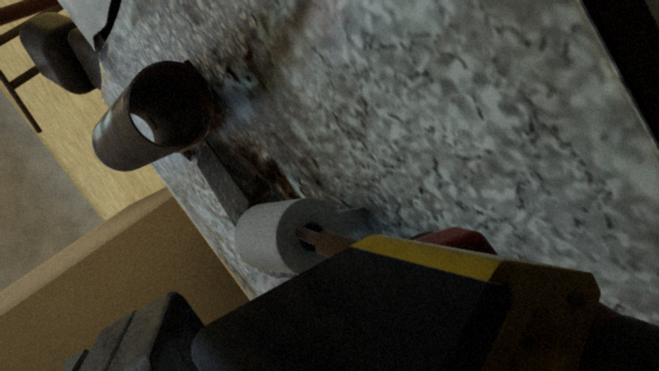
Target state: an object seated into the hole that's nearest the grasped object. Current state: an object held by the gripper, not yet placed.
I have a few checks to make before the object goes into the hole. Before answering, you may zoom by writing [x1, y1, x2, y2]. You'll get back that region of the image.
[250, 190, 360, 300]
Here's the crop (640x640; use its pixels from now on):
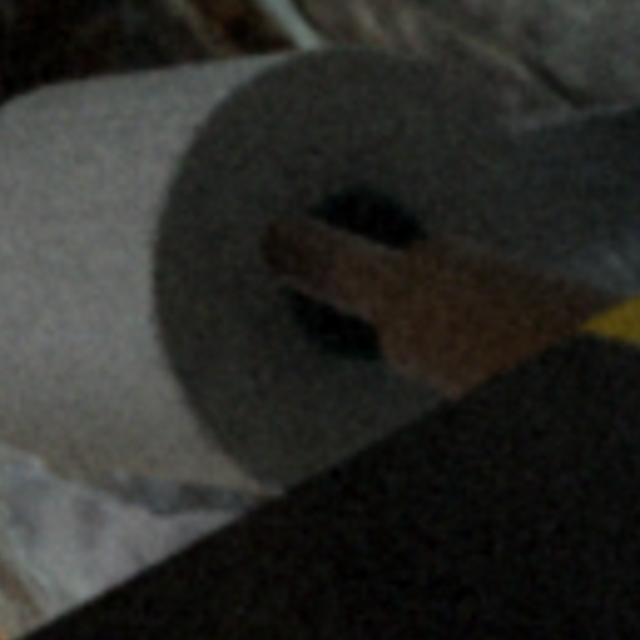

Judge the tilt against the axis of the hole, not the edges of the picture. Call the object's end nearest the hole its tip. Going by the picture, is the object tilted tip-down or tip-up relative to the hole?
tip-up

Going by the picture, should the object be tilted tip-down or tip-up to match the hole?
tip-down

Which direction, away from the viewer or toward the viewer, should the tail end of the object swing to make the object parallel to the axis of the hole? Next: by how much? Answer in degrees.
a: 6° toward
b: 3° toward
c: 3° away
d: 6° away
c

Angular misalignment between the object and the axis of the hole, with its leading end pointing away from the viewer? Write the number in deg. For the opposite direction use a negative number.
3

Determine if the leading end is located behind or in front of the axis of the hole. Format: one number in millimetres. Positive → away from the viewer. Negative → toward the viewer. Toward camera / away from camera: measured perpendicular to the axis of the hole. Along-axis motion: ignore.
-8.8

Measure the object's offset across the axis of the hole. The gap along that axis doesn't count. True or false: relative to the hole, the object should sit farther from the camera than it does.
True
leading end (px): (258, 235)
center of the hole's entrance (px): (360, 273)
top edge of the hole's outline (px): (360, 196)
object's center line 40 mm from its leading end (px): (496, 331)
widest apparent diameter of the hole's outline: 155 px
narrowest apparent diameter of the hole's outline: 136 px
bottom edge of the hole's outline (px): (360, 352)
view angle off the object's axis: 23°
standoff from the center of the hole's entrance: 0.7 mm
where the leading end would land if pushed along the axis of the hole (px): (254, 235)
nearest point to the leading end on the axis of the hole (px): (365, 274)
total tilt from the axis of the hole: 9°
